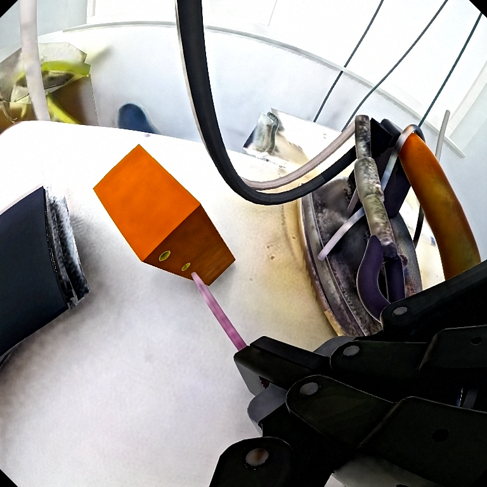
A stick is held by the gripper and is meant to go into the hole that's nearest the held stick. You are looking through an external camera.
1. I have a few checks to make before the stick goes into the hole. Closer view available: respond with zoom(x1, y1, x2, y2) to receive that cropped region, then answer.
zoom(150, 240, 250, 340)
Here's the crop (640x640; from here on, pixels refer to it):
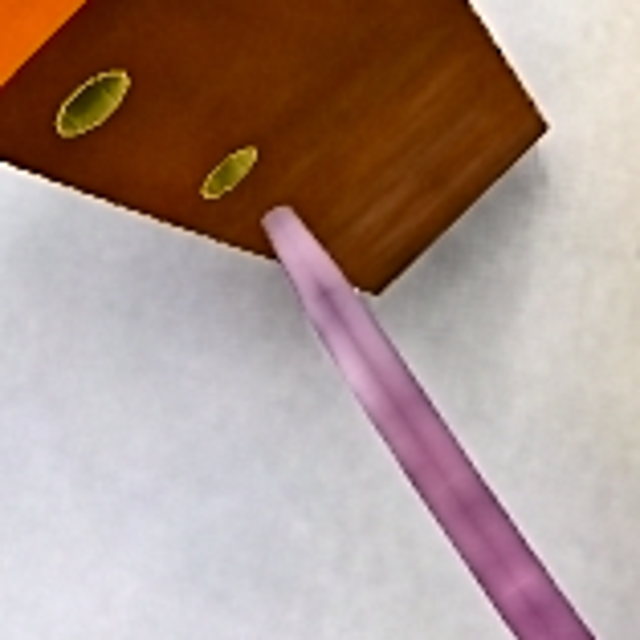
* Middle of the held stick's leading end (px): (276, 216)
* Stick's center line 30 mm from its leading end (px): (489, 543)
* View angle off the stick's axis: 61.5 degrees
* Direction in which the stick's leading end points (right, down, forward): [-0.56, -0.69, 0.46]
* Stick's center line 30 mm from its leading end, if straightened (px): (552, 507)
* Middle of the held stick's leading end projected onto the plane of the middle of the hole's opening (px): (235, 170)
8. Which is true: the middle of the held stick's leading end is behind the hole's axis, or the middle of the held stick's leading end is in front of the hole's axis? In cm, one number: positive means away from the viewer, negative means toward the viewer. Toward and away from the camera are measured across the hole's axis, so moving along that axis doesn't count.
0.04
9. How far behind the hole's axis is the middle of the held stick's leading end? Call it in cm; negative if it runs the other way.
0.04
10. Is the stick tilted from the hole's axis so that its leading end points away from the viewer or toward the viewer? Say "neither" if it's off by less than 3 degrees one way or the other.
Away
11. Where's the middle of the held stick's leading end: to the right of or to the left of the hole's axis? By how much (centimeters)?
Right, 0.05 cm
